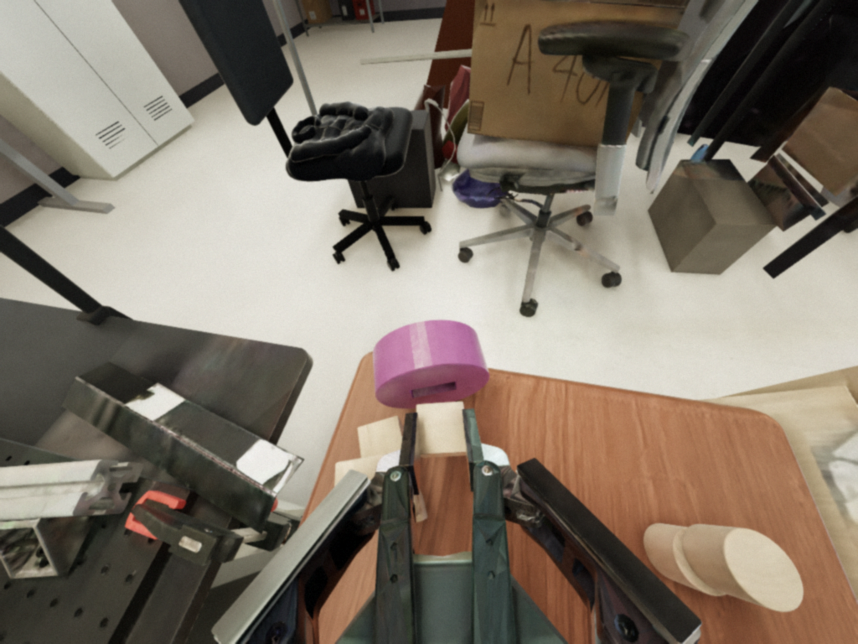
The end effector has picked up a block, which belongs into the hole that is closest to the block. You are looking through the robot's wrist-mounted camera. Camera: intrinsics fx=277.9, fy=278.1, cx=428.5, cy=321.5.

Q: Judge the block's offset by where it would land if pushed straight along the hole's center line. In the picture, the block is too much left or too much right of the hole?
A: Too much right
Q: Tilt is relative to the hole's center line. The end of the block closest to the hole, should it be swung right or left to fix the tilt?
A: It should be swung left.
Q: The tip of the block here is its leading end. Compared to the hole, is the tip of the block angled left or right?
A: Right.
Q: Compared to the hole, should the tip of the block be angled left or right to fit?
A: Left.
